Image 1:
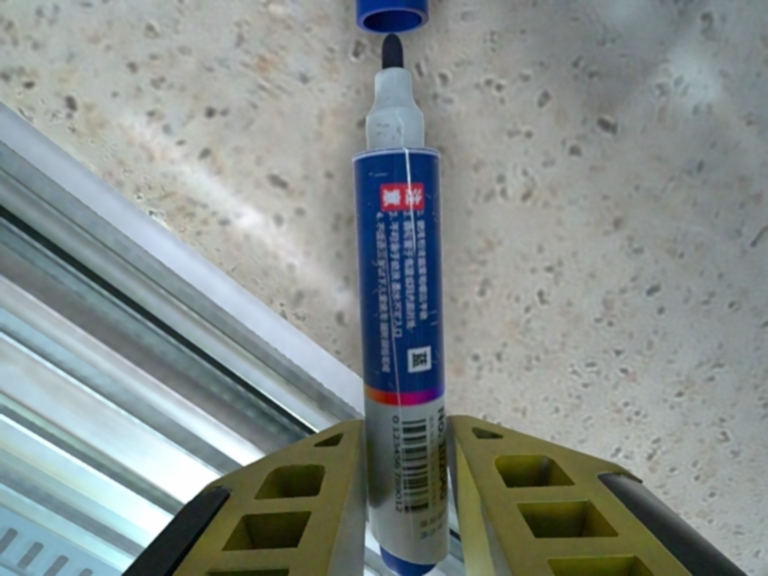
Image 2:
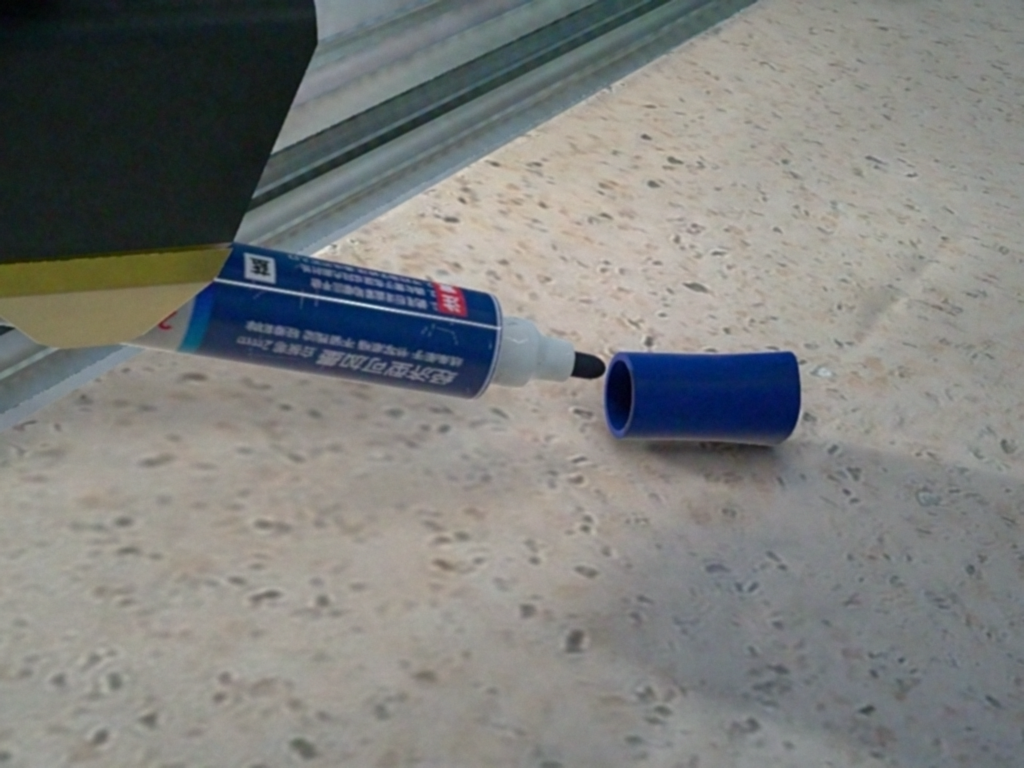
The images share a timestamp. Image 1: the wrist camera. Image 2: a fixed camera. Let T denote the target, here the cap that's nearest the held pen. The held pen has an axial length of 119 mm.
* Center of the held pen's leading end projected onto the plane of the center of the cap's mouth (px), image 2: [624, 370]
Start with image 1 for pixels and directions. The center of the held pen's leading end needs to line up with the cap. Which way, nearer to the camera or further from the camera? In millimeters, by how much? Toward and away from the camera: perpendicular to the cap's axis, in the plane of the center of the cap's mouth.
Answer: 5.0 mm further
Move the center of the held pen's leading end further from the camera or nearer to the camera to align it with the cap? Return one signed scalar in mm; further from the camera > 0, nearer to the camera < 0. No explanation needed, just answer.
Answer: 5.0
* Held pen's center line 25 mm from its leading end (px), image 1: [396, 162]
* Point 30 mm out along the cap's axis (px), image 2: [455, 391]
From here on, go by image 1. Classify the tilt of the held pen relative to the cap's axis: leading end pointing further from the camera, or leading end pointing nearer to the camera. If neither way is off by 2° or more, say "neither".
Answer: Further
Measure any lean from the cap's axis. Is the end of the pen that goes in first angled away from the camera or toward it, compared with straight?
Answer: away
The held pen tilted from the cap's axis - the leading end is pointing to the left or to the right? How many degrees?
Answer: 0°
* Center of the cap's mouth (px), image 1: [392, 22]
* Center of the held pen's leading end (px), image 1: [391, 33]
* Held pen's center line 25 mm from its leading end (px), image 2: [474, 345]
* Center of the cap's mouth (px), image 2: [618, 395]
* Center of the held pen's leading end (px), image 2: [605, 369]
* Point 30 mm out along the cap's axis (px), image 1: [396, 170]
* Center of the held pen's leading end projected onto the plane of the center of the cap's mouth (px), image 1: [390, 12]
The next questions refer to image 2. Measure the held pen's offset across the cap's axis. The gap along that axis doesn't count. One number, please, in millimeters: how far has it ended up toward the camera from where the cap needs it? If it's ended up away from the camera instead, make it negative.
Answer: +2.5 mm
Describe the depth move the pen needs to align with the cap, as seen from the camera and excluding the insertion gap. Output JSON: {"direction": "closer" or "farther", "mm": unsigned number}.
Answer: {"direction": "farther", "mm": 2.5}
